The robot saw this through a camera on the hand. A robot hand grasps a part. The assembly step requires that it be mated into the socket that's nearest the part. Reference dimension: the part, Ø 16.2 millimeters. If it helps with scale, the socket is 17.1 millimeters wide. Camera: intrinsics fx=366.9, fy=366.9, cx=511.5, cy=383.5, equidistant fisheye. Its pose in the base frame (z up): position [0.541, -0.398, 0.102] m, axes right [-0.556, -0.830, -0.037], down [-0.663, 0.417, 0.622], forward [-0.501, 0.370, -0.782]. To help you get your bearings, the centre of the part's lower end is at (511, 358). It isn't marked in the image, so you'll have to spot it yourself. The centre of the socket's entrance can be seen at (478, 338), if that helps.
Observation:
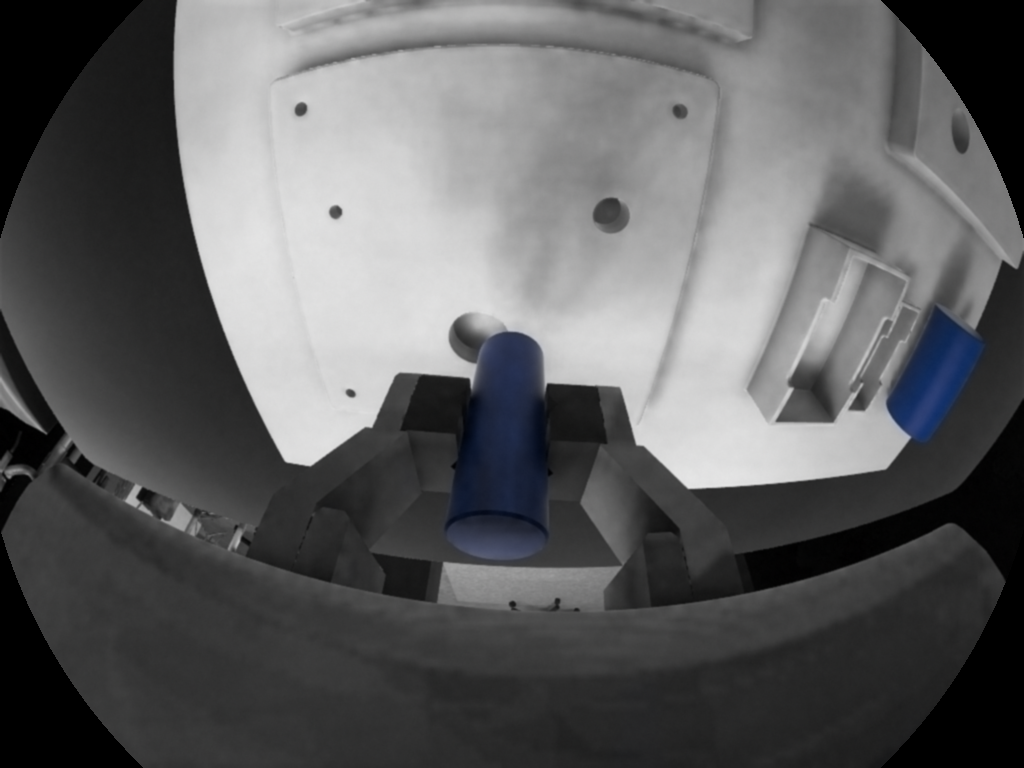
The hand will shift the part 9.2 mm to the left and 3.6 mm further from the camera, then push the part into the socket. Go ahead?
Yes. It's already straight, so go ahead.

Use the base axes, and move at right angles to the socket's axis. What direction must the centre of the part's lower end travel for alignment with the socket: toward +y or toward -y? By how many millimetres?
9.3 mm +y

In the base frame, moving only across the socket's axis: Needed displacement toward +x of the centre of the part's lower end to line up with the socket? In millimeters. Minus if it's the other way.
3.6

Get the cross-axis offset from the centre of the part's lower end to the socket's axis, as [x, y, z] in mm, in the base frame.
[3.6, 9.3, 0.0]

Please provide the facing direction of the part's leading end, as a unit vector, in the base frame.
[-0.01, -0.01, -1.00]
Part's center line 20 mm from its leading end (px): (506, 413)
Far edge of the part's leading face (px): (506, 383)
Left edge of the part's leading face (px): (479, 353)
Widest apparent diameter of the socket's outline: 61 px
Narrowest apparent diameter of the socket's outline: 51 px
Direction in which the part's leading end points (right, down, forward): [0.05, -0.62, 0.78]
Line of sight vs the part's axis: 34°
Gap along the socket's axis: 12.8 mm
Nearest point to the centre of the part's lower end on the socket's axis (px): (473, 365)
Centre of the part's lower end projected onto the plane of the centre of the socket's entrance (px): (513, 332)
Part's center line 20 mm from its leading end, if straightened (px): (507, 413)
